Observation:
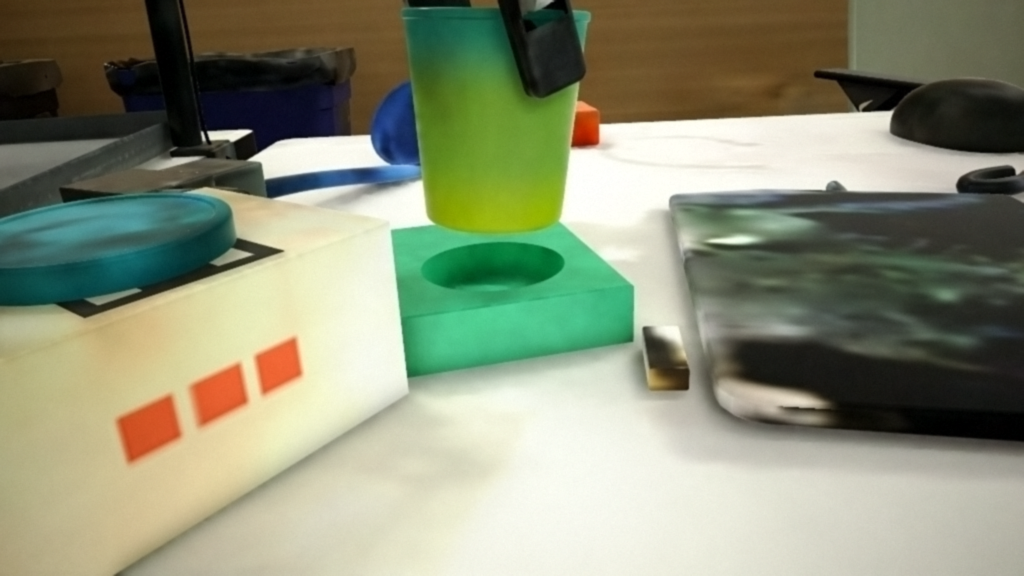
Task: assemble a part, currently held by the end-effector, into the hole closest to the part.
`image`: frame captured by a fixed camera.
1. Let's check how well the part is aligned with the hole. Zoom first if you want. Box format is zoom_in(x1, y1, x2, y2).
zoom_in(230, 0, 740, 510)
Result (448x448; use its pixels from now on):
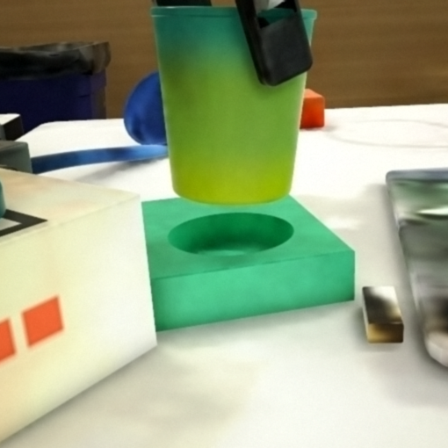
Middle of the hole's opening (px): [230, 232]
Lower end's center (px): [231, 192]
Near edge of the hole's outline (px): [231, 255]
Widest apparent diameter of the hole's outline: 127 px
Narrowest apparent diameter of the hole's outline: 42 px
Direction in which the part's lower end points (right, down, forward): [-0.02, 0.95, 0.32]
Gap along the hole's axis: 20.9 mm
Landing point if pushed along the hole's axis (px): [234, 237]
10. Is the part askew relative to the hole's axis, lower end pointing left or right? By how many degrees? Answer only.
Left, 4°
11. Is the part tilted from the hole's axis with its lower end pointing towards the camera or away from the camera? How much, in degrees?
Towards, 3°
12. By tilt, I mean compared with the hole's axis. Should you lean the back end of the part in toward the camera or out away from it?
toward
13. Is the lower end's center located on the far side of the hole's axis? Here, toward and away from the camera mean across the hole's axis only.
No
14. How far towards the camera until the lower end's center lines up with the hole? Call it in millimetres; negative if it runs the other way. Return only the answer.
-7.0
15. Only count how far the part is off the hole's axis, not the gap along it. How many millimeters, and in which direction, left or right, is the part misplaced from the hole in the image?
1.6 mm, right
